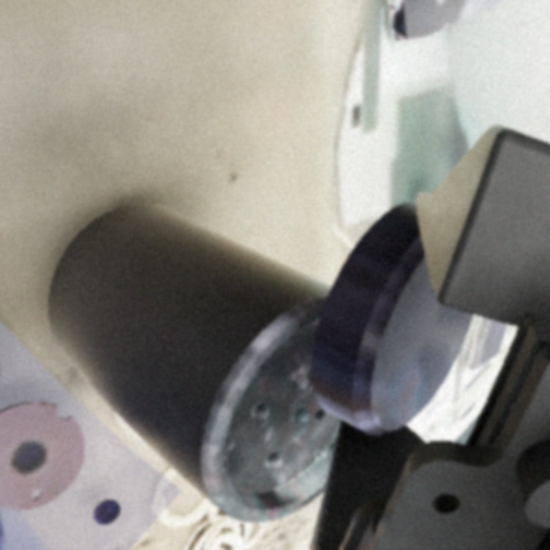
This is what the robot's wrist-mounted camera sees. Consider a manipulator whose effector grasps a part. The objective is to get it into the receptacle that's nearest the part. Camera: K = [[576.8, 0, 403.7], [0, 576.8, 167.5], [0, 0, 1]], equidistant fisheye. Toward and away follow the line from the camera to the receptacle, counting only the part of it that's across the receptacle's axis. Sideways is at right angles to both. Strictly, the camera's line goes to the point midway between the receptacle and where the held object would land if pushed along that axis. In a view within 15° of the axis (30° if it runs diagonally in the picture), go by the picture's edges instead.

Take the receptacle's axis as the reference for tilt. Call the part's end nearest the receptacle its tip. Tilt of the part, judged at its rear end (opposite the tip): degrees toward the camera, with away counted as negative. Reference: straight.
-4.3°
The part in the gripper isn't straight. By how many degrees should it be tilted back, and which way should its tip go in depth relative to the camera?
4.3°, tip away from the camera
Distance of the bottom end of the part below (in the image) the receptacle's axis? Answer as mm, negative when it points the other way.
-34.1
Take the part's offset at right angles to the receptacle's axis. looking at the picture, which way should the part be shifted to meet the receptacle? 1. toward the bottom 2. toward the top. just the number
1
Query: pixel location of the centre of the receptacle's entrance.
(312, 418)
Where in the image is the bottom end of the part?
(386, 312)
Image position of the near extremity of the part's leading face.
(339, 271)
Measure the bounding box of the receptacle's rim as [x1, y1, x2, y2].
[224, 314, 381, 511]
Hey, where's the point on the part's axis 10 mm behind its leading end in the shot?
(420, 326)
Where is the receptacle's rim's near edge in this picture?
(244, 393)
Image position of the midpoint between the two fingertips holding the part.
(404, 309)
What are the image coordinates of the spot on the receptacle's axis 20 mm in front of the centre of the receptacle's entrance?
(369, 451)
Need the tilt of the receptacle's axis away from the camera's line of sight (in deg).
58.8
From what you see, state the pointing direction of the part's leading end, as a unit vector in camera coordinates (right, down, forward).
[-0.85, -0.24, 0.48]
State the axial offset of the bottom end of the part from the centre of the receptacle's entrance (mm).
11.7
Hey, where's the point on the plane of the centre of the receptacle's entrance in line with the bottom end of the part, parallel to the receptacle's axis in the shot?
(350, 296)
